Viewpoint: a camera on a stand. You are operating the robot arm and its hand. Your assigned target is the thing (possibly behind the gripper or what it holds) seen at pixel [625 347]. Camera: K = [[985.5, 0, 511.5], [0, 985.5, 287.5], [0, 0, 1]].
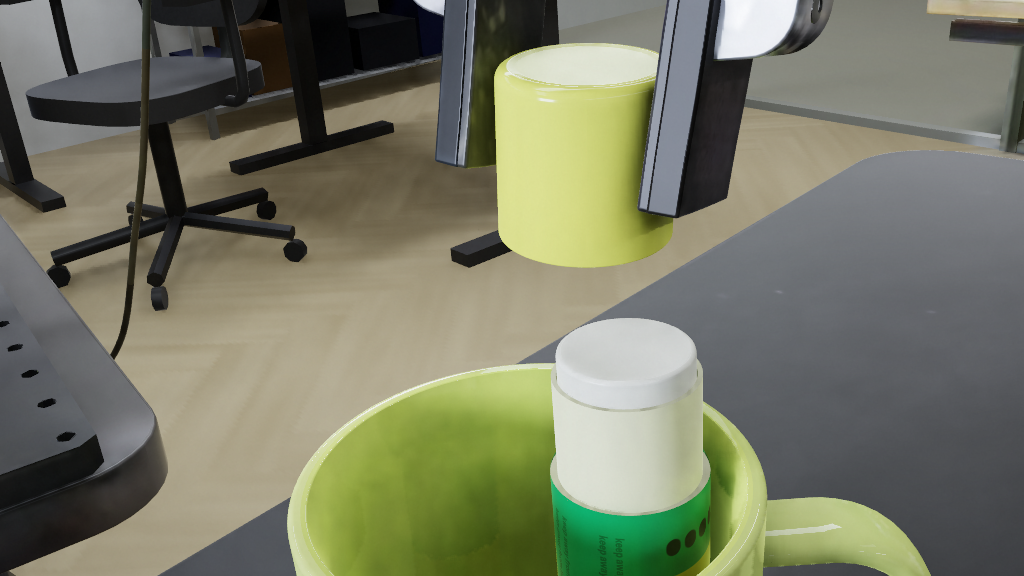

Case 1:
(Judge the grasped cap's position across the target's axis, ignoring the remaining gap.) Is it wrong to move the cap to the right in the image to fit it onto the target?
No
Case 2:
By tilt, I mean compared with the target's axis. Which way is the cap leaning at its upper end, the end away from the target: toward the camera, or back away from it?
Toward the camera
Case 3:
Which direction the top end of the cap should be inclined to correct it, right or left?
It should be inclined to the left.
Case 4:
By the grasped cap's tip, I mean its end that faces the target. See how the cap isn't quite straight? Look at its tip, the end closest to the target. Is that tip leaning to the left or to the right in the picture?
Left
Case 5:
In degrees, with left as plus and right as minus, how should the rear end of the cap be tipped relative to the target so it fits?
+3°
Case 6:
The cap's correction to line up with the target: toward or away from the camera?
Toward
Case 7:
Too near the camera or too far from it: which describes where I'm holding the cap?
Too far from it.
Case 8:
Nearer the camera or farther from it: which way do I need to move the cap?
Nearer the camera.
